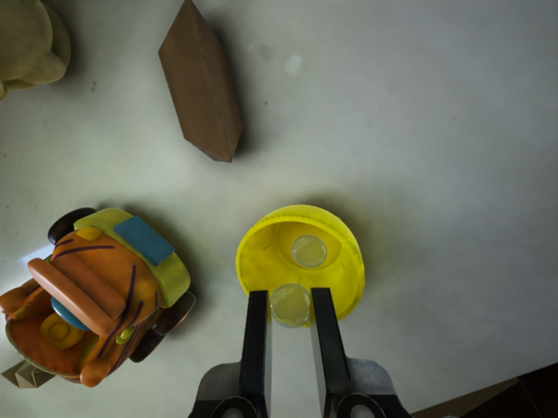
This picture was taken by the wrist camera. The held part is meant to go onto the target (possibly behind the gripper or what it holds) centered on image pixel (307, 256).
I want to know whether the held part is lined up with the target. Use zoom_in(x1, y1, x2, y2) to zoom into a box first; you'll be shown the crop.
zoom_in(250, 220, 370, 340)
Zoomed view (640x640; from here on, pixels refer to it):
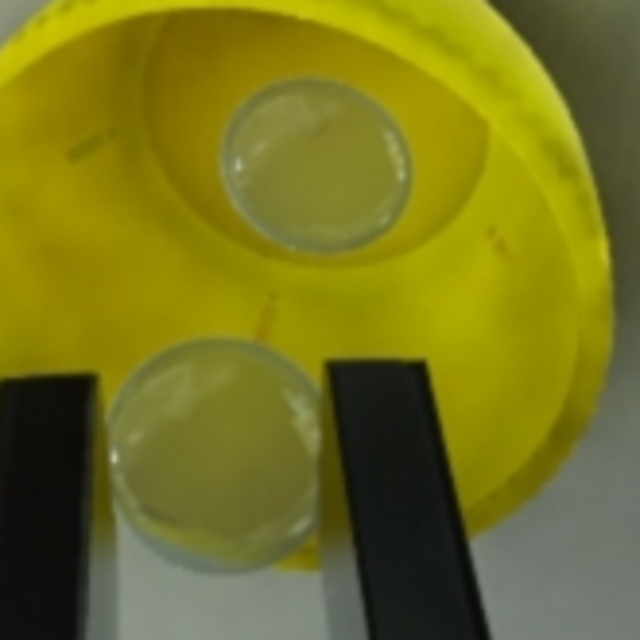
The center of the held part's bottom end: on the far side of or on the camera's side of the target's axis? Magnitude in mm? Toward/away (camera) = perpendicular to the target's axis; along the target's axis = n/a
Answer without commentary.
Far side, 3.6 mm
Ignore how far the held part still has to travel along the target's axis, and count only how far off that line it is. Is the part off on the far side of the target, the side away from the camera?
Yes
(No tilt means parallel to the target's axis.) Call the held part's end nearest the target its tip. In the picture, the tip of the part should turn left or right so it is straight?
right
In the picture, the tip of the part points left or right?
left
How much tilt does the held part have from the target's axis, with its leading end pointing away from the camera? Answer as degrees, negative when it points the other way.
9
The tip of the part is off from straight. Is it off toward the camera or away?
away
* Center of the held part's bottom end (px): (220, 437)
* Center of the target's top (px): (307, 192)
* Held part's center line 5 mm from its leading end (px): (222, 476)
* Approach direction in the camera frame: [0.26, -0.35, 0.90]
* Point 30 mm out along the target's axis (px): (246, 382)
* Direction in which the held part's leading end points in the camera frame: [0.02, -0.26, 0.97]
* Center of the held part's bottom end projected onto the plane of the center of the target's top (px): (292, 219)
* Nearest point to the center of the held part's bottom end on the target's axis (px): (238, 405)
